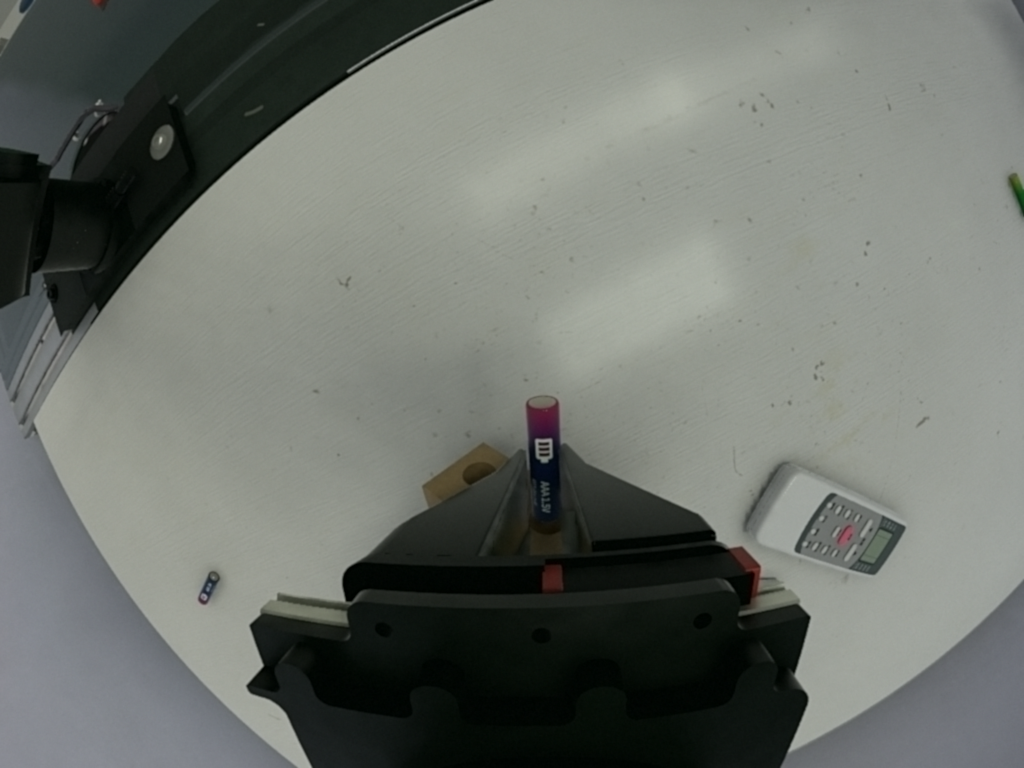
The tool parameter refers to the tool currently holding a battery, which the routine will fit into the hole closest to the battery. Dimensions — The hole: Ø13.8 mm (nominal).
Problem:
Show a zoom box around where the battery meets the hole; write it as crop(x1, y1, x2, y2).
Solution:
crop(450, 410, 610, 570)
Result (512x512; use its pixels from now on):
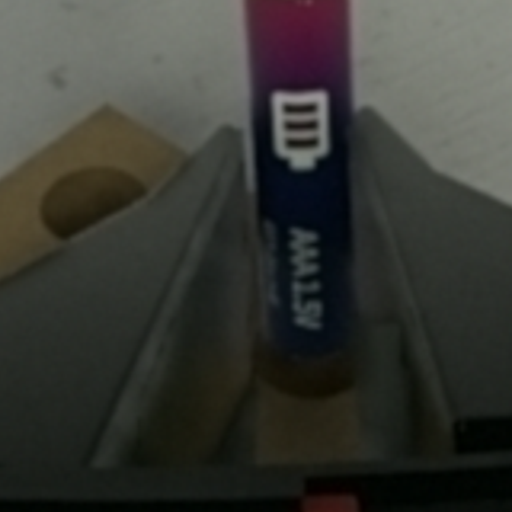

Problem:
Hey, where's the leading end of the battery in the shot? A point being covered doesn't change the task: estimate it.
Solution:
(312, 339)

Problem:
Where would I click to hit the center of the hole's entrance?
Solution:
(313, 350)

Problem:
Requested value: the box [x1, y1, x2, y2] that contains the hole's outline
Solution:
[251, 303, 375, 399]

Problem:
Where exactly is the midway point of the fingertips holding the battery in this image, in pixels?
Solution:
(308, 242)

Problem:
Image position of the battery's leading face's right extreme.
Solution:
(357, 337)

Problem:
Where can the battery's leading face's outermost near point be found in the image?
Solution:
(313, 369)

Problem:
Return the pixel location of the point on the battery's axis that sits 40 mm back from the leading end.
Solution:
(297, 15)

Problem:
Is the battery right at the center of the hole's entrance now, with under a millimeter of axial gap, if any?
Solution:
no

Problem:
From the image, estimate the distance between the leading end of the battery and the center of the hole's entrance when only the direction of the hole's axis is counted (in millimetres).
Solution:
4.1 mm

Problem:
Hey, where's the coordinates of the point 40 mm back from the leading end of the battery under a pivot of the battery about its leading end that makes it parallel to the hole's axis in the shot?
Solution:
(303, 59)

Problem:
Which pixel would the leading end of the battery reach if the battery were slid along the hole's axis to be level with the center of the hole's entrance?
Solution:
(313, 362)

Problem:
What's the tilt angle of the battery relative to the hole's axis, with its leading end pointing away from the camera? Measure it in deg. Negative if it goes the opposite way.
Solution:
-10

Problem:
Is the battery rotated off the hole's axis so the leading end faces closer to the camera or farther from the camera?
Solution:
closer

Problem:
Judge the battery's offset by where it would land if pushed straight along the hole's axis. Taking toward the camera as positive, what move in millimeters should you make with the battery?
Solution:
-1.7 mm

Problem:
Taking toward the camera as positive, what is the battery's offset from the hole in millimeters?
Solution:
1.7 mm
